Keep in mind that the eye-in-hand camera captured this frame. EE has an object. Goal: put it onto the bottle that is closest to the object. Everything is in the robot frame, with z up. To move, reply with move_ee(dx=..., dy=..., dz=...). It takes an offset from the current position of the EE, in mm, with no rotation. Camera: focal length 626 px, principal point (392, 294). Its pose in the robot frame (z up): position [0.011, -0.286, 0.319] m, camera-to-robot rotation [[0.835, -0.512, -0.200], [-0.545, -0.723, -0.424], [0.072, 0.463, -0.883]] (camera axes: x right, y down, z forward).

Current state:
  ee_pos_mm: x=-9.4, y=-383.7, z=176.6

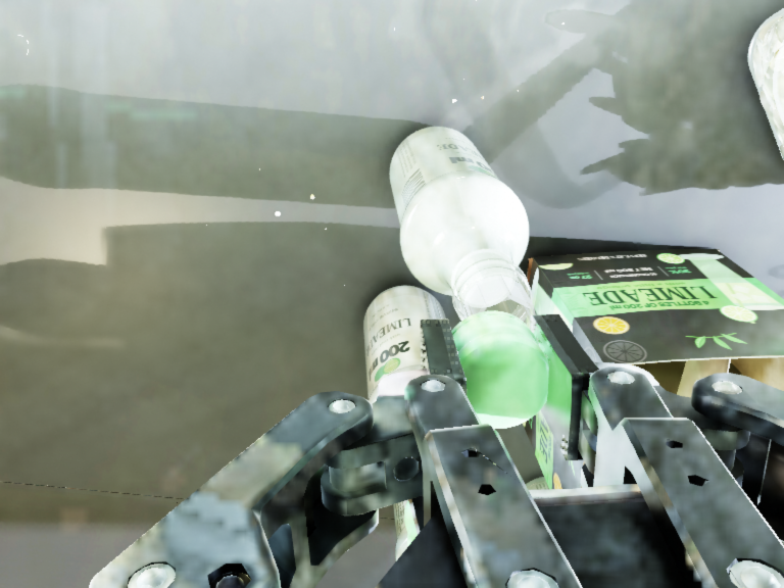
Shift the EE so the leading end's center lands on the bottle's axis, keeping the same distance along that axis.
move_ee(dx=5.9, dy=-6.7, dz=0.0)
